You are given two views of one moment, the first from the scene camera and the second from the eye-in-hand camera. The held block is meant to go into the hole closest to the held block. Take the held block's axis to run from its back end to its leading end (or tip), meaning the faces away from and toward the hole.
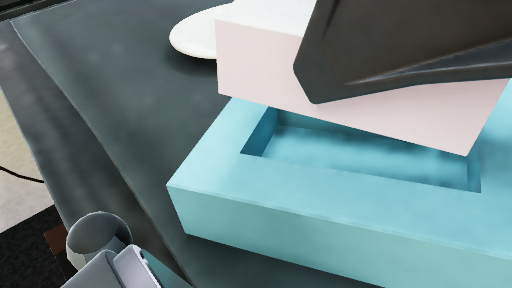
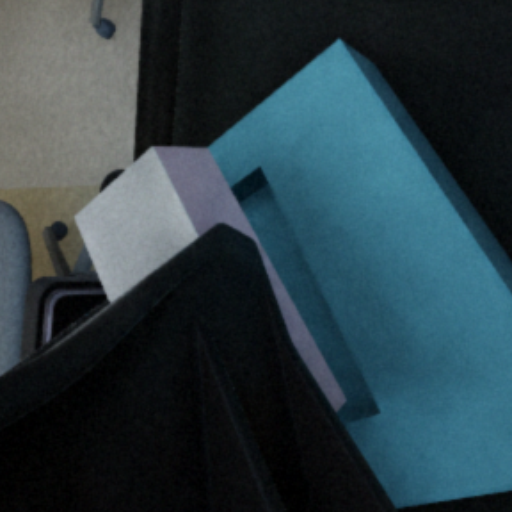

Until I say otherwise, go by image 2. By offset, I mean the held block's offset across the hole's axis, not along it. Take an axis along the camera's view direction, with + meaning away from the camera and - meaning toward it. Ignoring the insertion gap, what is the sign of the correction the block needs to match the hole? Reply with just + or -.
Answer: -
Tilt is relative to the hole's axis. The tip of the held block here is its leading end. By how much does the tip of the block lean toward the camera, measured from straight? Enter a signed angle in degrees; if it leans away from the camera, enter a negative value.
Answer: -3°
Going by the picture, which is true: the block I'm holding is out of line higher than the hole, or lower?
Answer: higher
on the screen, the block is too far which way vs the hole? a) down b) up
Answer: b
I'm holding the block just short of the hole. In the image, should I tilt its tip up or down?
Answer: Down
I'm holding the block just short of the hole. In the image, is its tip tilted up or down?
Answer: Up
